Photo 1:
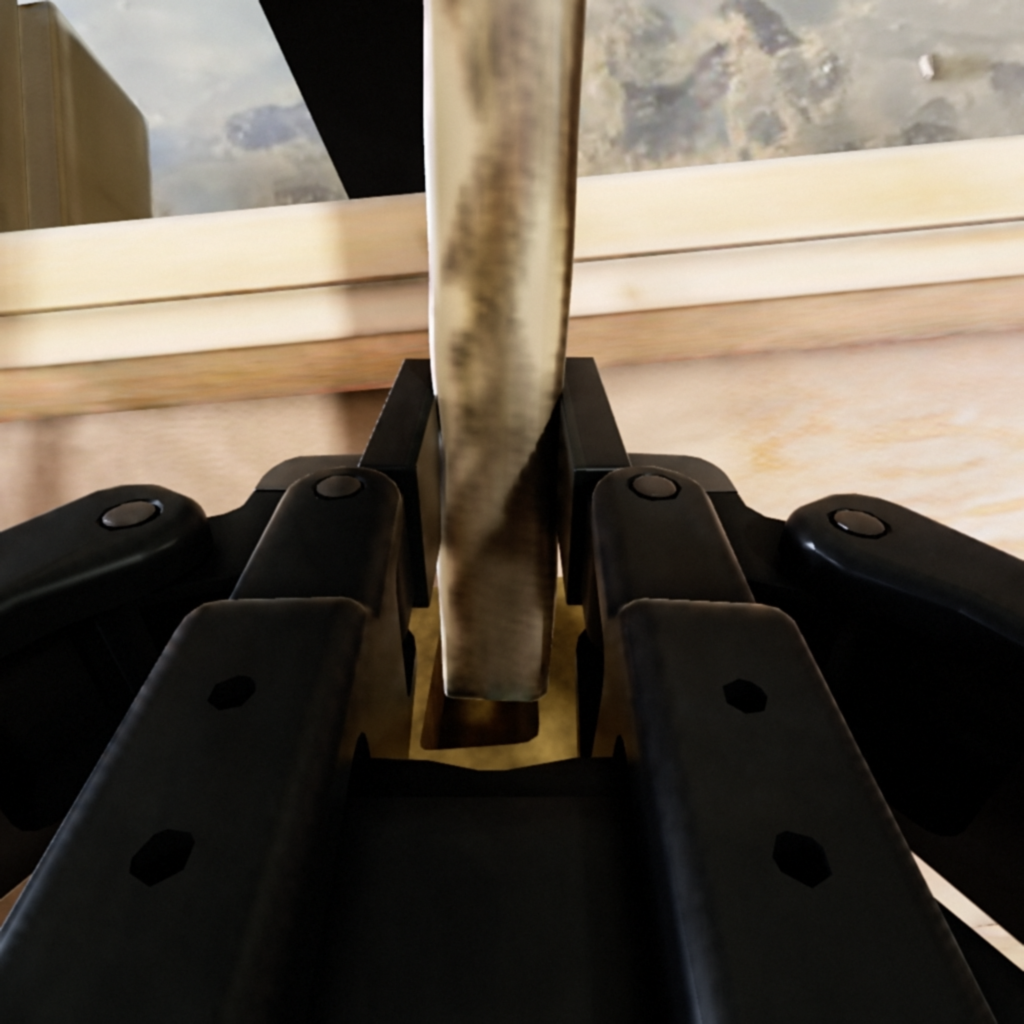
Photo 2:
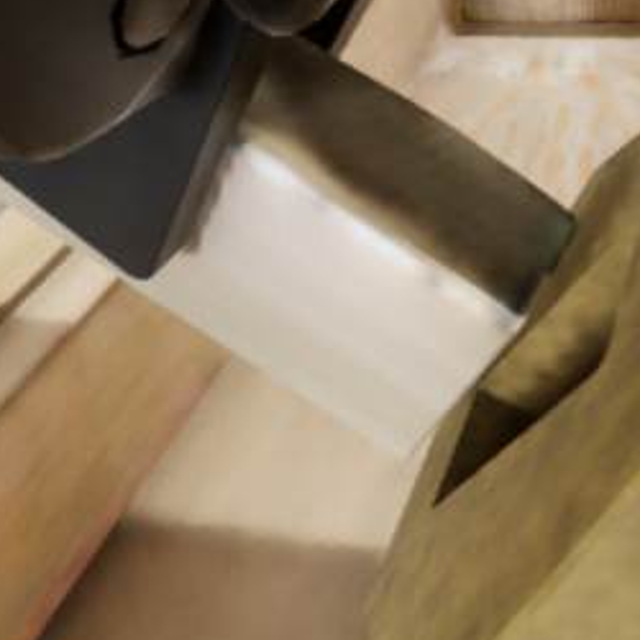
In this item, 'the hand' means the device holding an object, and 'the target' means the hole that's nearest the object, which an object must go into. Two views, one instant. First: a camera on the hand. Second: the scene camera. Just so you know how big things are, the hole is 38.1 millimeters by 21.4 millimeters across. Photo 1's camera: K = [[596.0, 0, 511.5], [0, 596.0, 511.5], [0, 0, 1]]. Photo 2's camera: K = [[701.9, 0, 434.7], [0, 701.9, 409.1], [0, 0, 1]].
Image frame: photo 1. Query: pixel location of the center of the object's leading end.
(502, 642)
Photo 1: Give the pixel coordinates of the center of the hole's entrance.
(483, 673)
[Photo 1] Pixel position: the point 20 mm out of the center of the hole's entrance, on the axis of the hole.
(471, 587)
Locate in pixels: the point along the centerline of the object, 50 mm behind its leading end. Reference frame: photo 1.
(506, 395)
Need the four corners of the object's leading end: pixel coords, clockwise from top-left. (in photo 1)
(465, 594), (550, 598), (551, 705), (440, 699)
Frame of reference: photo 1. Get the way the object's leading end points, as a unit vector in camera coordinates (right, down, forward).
[-0.02, 0.92, 0.38]
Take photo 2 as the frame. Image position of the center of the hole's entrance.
(524, 378)
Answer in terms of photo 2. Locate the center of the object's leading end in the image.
(486, 350)
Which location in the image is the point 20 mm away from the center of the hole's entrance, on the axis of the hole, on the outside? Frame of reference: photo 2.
(368, 289)
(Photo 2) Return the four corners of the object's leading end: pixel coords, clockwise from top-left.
(591, 203), (522, 328), (404, 464), (464, 363)
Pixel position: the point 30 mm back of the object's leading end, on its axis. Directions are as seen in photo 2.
(273, 208)
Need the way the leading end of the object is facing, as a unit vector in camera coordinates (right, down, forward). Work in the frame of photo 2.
[0.84, 0.55, 0.07]
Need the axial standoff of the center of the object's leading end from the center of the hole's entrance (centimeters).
0.44 cm
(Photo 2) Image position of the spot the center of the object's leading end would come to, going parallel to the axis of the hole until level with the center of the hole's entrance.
(517, 367)
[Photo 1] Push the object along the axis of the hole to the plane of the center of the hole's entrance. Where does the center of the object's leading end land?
(504, 659)
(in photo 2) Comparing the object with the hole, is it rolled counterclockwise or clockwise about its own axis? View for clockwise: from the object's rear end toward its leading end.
Clockwise
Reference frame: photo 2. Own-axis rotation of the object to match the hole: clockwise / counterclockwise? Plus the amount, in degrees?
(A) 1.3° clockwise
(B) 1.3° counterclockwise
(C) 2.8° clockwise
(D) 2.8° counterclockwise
D
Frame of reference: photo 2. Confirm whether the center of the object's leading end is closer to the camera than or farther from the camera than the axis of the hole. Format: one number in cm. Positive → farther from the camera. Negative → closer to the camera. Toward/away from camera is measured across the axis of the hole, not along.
0.56
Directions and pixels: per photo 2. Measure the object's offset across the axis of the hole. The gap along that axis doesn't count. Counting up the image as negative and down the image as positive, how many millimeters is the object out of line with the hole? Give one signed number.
-0.7 mm
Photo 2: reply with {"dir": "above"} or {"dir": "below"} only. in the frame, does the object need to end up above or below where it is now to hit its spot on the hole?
{"dir": "below"}
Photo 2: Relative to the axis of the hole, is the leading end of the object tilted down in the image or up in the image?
Down
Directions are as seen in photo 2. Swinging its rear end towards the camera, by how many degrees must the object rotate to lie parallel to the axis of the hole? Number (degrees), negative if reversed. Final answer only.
5.5
